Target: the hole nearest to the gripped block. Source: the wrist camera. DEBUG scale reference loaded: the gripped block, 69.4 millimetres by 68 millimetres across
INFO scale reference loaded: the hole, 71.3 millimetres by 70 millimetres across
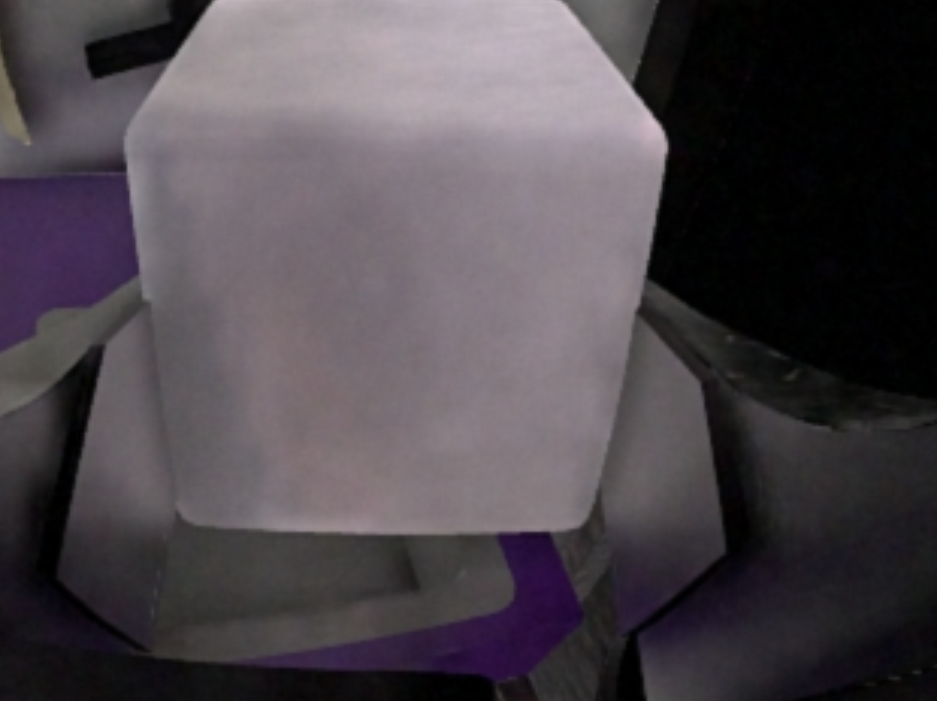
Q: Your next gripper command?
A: Swing the gripped block's tail end 11 degrees right and 13 degrees towards the camera, pivoting on its leading end. Turn it 17 degrees counterclockwise, as seen from its tail end. Shift the gripped block 23 mm left and 7 mm towards the camera. Then push it straight in.
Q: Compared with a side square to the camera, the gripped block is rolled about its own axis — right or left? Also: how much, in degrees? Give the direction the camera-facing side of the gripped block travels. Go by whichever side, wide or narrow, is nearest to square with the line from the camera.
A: right, 2 degrees
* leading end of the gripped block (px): (383, 411)
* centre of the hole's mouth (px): (254, 455)
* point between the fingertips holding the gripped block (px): (389, 250)
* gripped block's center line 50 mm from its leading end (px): (390, 180)
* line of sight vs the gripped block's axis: 49 degrees
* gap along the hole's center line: 15 mm
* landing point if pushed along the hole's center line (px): (370, 452)
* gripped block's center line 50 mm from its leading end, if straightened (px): (442, 225)
